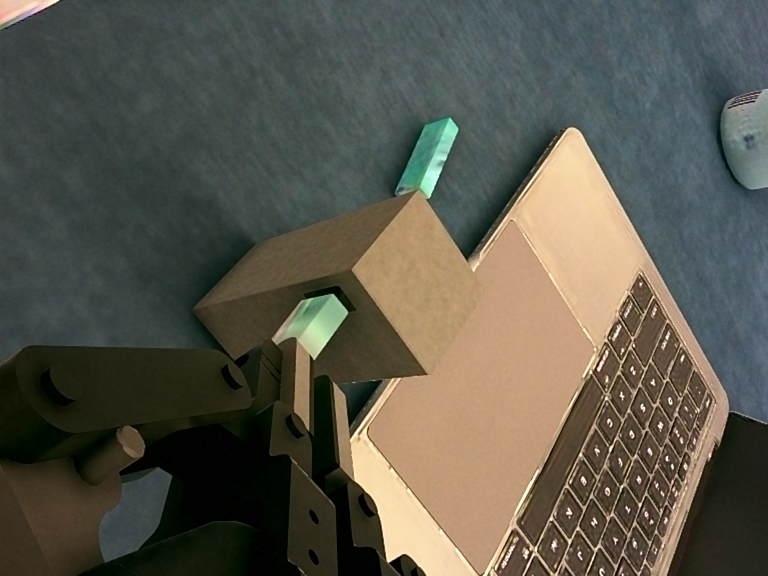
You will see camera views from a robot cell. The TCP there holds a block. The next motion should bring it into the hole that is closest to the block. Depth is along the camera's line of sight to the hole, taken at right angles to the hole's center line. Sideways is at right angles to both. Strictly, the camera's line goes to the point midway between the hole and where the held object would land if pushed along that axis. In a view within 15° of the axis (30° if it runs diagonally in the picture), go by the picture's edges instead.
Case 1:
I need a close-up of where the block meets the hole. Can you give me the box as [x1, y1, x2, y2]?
[250, 260, 370, 380]
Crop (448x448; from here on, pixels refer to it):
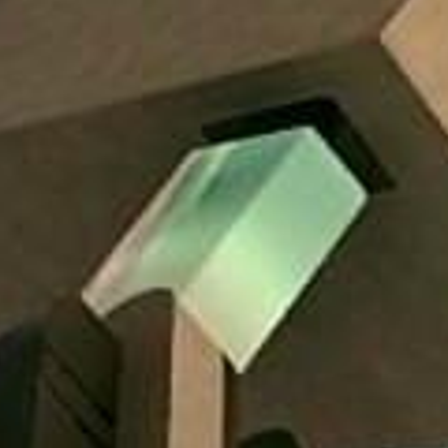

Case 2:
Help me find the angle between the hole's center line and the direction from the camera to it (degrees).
57

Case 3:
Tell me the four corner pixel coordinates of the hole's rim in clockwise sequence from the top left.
(196, 126), (330, 94), (400, 188), (264, 215)

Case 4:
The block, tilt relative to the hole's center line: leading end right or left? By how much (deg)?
2° left

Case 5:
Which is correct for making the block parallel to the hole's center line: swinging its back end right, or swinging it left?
Left

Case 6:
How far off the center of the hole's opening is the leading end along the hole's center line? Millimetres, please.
3.3 mm

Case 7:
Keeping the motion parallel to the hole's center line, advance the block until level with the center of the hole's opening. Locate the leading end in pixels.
(303, 143)

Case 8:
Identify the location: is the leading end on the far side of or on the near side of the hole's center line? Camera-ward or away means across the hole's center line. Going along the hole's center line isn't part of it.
Near side

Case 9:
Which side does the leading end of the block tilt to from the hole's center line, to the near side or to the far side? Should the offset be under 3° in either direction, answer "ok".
ok

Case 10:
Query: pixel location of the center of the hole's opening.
(296, 156)

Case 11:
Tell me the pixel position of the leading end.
(280, 171)

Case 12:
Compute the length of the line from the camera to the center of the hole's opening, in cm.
22.8 cm

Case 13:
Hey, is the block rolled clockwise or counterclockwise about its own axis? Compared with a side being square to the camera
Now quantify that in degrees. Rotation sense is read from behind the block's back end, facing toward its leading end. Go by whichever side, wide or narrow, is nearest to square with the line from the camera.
25° clockwise

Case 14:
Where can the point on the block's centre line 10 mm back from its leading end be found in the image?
(208, 266)
